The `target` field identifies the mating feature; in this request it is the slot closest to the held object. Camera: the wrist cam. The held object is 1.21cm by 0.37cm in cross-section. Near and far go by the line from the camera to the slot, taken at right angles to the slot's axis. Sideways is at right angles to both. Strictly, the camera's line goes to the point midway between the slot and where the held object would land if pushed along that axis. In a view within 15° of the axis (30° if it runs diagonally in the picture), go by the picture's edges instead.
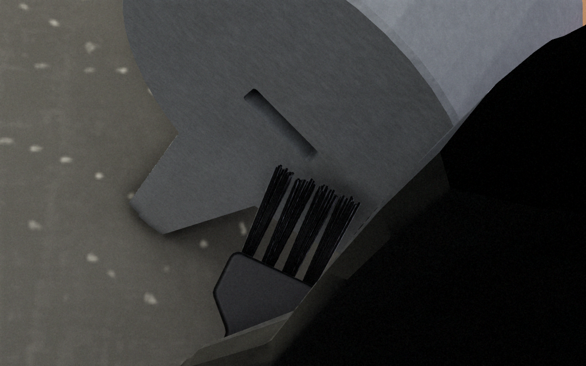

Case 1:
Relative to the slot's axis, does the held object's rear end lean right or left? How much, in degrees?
13° right

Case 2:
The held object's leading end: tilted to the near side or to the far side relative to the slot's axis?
Near side

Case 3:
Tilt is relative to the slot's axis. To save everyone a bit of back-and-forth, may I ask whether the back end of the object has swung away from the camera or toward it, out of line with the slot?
Away

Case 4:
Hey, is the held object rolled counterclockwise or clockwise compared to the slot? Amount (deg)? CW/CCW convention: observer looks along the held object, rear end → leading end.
20° counterclockwise

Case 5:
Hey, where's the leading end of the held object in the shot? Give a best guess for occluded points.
(319, 181)

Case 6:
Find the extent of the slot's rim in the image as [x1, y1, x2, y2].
[242, 87, 321, 162]

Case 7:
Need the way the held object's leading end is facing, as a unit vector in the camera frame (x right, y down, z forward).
[0.42, -0.87, 0.25]

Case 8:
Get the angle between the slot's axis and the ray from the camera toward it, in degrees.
61

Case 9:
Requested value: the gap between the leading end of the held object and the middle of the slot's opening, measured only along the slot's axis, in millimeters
4.3

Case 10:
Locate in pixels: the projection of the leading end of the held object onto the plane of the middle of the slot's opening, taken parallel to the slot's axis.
(337, 159)

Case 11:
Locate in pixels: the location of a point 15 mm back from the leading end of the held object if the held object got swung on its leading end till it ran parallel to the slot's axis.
(250, 268)
